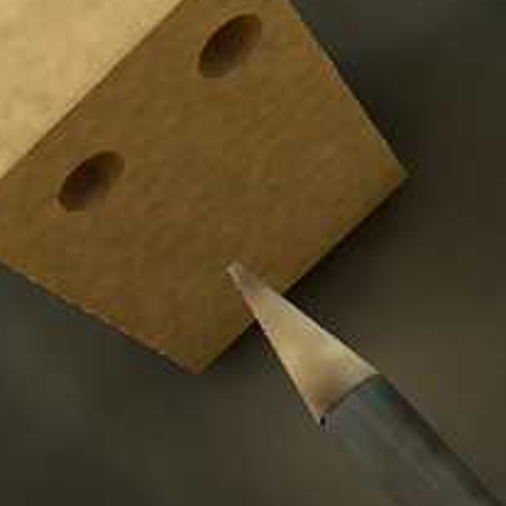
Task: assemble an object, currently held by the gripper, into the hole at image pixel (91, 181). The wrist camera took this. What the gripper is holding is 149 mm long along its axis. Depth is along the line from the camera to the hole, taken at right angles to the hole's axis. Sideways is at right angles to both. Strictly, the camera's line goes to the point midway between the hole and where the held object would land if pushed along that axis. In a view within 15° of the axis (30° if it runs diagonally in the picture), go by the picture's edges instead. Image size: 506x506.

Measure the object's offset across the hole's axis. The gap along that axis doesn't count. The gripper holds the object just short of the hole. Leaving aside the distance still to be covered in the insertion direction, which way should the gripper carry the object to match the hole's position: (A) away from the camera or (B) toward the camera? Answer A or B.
A

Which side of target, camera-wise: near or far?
Near.

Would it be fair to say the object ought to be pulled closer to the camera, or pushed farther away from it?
pushed

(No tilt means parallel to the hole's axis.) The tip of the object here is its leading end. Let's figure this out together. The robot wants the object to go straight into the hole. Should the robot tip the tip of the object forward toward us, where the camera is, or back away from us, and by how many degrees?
Back away from us, 6 degrees.

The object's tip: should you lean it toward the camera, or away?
away

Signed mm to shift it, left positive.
4.8 mm

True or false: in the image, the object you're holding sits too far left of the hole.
False
